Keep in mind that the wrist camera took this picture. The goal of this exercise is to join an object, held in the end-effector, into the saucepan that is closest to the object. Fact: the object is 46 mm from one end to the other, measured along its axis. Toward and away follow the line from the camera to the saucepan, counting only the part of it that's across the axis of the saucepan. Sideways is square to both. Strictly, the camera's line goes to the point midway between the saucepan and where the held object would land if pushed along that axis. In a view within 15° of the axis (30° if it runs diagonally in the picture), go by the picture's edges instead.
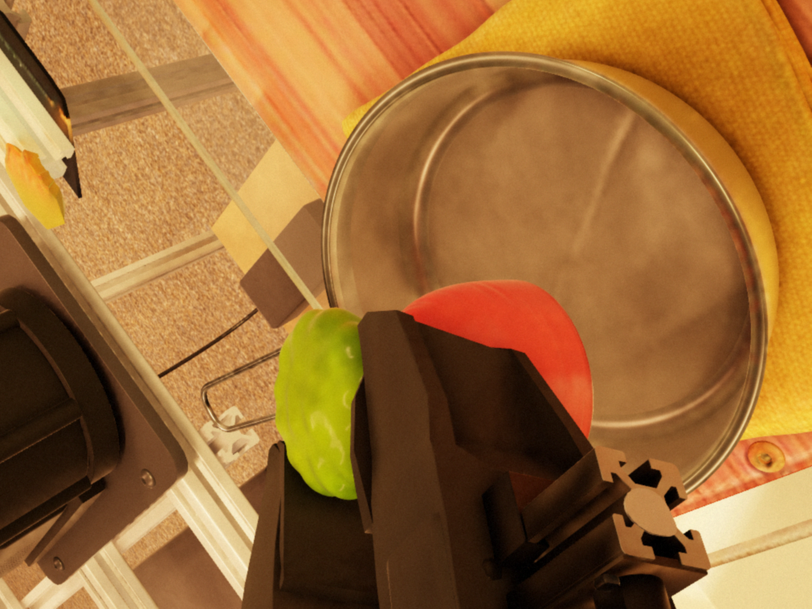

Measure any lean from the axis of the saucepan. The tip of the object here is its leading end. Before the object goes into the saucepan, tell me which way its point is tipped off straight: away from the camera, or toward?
Toward
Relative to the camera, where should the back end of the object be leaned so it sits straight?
Toward the camera
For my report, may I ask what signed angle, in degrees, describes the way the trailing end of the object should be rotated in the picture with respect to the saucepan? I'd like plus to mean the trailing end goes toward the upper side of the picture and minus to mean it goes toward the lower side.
-26°
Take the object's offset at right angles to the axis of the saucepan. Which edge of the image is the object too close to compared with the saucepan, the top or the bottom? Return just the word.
bottom
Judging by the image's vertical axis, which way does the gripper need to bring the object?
Up
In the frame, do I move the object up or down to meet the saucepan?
up
